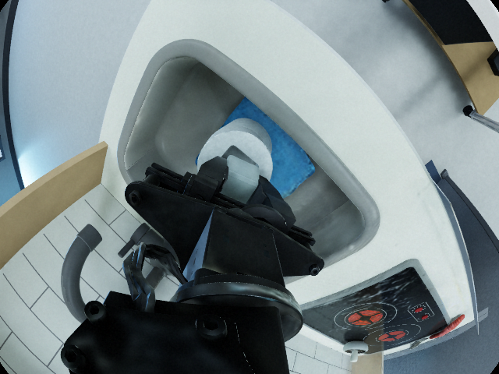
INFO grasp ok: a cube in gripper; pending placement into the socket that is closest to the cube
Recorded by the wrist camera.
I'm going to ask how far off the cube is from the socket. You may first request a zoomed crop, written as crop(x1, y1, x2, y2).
crop(190, 120, 290, 220)
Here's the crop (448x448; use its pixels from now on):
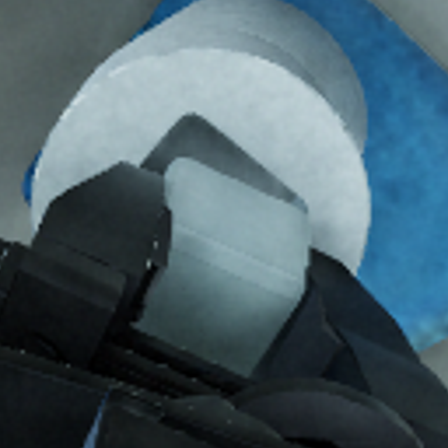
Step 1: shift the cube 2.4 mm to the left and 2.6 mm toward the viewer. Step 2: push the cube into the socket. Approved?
Not yet. Swing the cube's back end 6° to the right and 11° toward the viewer, pivoting on its leading end. Roll it 15° clockwise, as seen from its back end. Then make that move, and guide it straight in.
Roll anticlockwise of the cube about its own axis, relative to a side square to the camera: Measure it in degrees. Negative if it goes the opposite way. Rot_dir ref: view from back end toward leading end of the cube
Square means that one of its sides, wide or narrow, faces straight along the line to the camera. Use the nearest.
-15
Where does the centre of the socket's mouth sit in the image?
(200, 219)
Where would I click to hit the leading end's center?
(214, 239)
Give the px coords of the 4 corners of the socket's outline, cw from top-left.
(189, 105), (315, 210), (210, 325), (85, 229)
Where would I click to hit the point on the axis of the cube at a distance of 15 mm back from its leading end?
(205, 288)
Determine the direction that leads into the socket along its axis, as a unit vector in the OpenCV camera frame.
[-0.06, -0.39, 0.92]
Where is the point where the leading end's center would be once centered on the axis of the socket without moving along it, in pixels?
(200, 224)
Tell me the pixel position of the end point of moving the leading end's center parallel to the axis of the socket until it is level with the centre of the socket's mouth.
(214, 234)
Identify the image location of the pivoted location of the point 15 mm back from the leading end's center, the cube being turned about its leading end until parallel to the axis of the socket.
(216, 272)
